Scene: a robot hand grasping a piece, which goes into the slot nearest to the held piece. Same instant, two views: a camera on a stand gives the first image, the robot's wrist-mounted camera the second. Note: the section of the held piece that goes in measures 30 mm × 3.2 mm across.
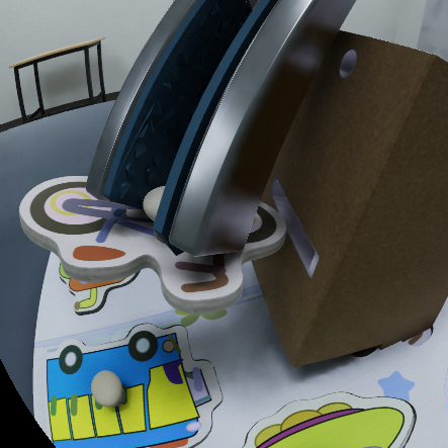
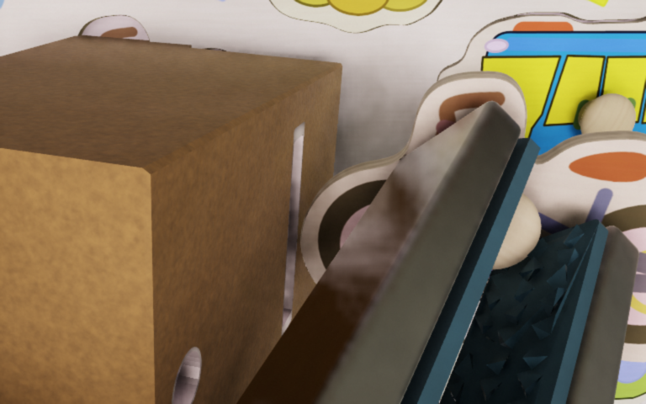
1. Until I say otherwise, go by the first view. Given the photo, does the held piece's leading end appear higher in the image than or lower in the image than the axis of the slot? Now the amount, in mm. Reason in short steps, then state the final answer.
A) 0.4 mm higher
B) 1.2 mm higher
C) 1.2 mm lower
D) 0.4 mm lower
Leading end at (283, 223), slot at (289, 219)
Gap along the axis ≈ 1.3 mm
Pushed straight in, it lands at (287, 223)
Its miss has a component of 4.3 px toward the bottom of the picture
Scale that way ≈ 3.65 px/mm
Offset = 4.3 / 3.65 = 1.2 mm
=> C
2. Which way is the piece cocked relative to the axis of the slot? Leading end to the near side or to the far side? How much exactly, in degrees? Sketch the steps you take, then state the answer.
If it were straight, the piece would be seen about 68° from end-on
It's seen about 69° from end-on
Its back end leans 69 - 68 = 1° to the far side, so its leading end points to the near side
=> near side, 1°
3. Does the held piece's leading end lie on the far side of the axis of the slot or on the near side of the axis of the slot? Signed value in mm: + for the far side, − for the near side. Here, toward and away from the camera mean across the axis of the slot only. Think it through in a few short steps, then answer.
The first view: leading end at (283, 223), slot at (289, 219)
The second view: leading end at (302, 232), slot at (292, 233)
Let g be the gap along the axis, d the offset away from the first view's camera, and s the offset downward in the first view
s ≈ 1.2 mm
In the first view it looks 1.7 mm out along the axis: 0.92 g + 0.39 d = 1.7
In the second view it looks -0.3 mm across the axis (down is positive): 0.51 d - 0.86 s = -0.3
Solving: g = 1.2 mm, d = 1.4 mm
=> 1.4
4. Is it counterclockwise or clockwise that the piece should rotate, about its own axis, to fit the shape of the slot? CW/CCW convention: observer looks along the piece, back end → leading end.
clockwise
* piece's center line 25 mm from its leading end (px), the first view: (192, 217)
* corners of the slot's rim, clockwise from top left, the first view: (277, 178), (315, 252), (307, 272), (271, 195)
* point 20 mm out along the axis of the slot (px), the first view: (217, 215)
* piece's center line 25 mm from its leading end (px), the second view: (447, 257)
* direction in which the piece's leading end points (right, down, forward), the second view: [-0.98, -0.16, 0.16]
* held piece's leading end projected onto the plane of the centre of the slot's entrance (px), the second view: (295, 231)
